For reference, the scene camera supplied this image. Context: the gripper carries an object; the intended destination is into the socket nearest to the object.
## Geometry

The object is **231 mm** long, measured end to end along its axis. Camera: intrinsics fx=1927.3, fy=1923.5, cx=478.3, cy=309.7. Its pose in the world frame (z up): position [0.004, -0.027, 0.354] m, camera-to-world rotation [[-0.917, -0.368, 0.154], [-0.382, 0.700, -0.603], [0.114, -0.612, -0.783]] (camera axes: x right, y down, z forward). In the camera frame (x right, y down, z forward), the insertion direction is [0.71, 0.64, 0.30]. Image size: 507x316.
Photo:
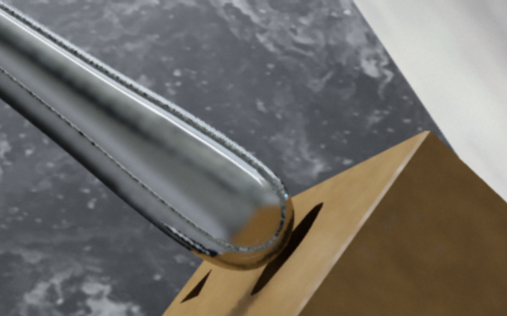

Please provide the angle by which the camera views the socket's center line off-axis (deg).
78.1

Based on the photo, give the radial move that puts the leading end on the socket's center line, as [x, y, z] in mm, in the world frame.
[0.1, -0.2, -0.1]

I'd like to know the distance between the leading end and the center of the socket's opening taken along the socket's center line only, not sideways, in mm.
0.6

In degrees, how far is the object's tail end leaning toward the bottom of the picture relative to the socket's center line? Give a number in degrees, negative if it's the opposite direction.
6.4

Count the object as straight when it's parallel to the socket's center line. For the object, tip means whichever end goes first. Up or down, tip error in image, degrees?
Up 6.4°

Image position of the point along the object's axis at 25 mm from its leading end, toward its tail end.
(169, 165)

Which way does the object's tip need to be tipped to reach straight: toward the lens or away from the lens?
Away from the lens, by 3.9°.

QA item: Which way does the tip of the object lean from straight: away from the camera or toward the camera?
The tip leans 3.9° toward the camera.

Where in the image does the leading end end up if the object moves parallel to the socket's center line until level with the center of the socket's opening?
(287, 248)

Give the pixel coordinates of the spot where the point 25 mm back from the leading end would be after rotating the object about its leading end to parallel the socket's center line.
(180, 154)

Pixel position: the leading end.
(284, 246)

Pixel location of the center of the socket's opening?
(287, 248)

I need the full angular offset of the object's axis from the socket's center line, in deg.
7.5
